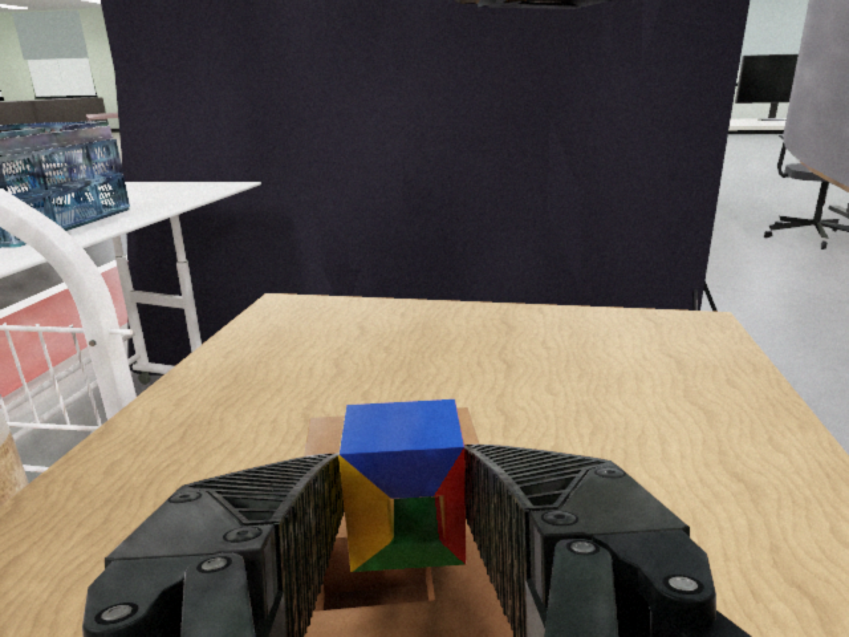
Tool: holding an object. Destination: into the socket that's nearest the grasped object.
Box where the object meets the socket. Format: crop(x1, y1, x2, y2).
crop(220, 307, 550, 637)
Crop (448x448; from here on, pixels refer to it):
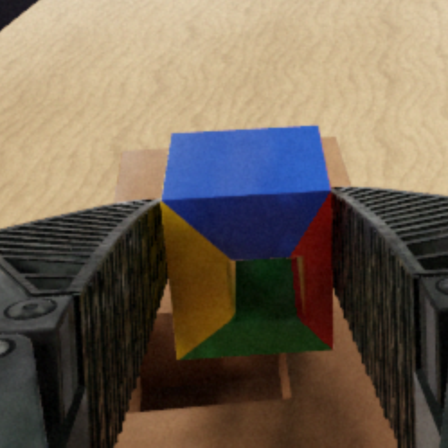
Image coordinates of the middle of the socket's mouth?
(207, 354)
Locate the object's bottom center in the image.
(254, 312)
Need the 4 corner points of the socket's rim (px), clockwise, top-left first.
(133, 315), (278, 303), (291, 398), (123, 413)
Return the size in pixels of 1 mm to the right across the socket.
4.9
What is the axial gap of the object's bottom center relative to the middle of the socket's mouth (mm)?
9
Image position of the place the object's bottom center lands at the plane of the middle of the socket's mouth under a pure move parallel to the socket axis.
(255, 345)
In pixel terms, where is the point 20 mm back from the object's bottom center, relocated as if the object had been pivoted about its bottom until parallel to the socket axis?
(251, 231)
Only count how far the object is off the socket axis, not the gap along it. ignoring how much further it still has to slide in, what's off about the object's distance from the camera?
it's too far
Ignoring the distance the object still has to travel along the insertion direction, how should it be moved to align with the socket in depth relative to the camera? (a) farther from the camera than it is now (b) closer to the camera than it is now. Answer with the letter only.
b
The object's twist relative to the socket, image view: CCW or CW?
CW
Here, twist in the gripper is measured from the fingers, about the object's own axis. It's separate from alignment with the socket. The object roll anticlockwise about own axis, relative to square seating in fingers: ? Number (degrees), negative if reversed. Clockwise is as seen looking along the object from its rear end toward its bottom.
0
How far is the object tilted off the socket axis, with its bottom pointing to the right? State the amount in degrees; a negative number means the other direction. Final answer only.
1
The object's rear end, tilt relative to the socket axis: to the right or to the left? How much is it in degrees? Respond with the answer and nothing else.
1 degree left
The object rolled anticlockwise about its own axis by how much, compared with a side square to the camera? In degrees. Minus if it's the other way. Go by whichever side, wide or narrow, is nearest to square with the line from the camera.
-1
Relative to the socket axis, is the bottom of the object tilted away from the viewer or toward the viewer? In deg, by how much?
1 degree toward
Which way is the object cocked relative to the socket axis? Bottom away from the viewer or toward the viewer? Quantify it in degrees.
1 degree toward
